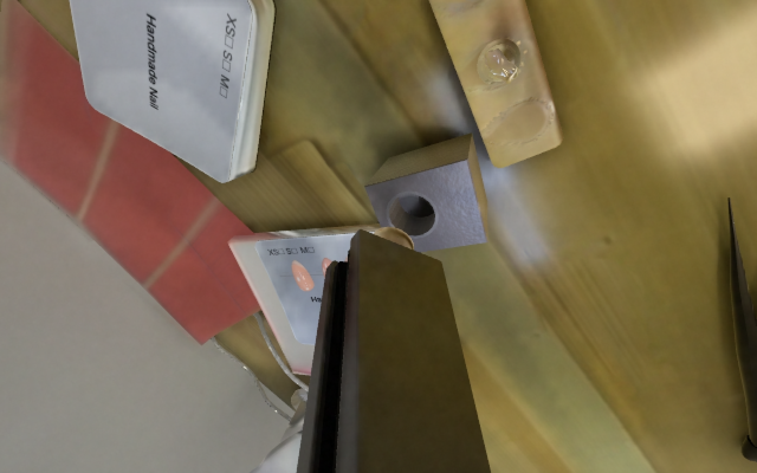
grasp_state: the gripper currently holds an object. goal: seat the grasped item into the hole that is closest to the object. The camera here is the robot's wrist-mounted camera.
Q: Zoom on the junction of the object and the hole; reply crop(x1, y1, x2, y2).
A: crop(340, 140, 490, 290)
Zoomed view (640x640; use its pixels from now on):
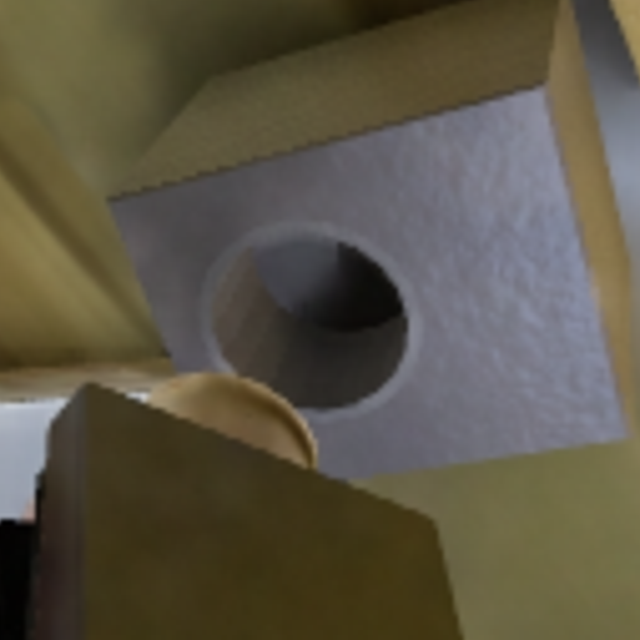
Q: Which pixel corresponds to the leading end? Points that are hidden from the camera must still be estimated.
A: (224, 449)
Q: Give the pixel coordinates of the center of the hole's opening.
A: (307, 325)
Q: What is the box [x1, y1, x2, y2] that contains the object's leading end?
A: [133, 370, 318, 522]
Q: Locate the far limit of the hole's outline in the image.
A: (272, 401)
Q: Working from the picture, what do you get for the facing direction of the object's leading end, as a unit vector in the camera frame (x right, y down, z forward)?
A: [0.28, -0.59, 0.76]
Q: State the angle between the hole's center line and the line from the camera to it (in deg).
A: 30
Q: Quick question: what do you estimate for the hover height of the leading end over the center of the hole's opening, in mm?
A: 21.9
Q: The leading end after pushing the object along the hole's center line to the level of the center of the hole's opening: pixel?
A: (296, 296)
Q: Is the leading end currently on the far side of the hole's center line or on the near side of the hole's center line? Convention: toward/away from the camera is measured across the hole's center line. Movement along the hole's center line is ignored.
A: near side
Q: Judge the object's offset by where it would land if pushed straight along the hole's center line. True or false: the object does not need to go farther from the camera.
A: False
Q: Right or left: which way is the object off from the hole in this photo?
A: It's off to the left.
